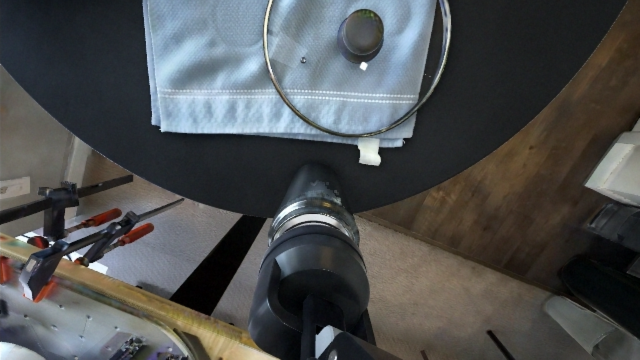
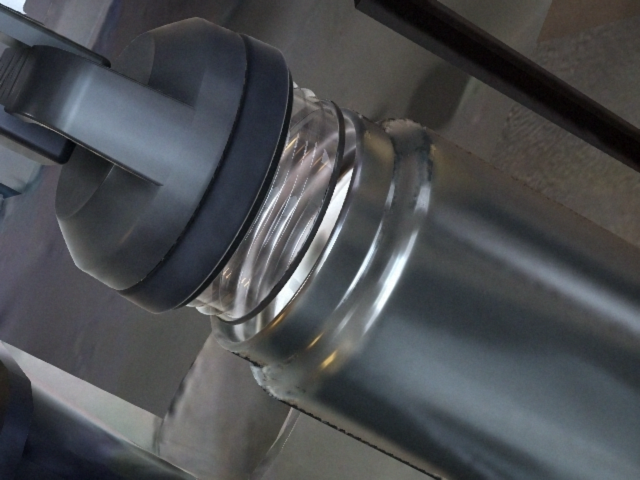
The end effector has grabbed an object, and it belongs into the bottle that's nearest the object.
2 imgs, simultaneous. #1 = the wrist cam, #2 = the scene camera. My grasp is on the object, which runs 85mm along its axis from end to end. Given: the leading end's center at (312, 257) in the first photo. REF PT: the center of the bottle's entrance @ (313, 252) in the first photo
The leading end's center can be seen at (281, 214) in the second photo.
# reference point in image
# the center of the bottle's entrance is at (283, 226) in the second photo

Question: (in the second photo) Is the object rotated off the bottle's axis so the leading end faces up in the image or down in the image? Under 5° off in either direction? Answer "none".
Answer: none
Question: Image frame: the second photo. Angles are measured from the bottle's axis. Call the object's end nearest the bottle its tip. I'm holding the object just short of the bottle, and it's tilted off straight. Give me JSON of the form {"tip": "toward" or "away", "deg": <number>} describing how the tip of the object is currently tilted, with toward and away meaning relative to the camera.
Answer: {"tip": "toward", "deg": 1.6}
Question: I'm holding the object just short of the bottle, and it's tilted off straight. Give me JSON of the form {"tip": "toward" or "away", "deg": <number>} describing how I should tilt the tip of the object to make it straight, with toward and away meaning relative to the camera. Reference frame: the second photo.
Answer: {"tip": "away", "deg": 1.6}
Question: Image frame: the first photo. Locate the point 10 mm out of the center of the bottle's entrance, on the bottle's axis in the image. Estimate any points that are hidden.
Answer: (312, 259)
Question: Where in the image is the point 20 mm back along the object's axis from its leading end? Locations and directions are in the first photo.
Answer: (312, 272)
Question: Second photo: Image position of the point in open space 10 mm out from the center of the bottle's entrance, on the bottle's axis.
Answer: (253, 210)
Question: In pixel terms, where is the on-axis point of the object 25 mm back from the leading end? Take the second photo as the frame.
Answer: (203, 175)
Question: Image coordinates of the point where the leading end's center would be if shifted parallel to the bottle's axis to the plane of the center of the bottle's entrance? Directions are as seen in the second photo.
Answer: (286, 216)
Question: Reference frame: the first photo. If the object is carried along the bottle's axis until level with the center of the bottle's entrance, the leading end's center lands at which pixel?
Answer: (312, 256)
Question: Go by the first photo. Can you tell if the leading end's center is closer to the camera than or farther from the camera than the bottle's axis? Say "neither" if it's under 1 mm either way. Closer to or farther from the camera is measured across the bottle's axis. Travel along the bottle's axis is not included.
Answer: farther
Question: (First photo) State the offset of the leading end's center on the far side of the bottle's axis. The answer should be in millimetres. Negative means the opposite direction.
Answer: 3.3
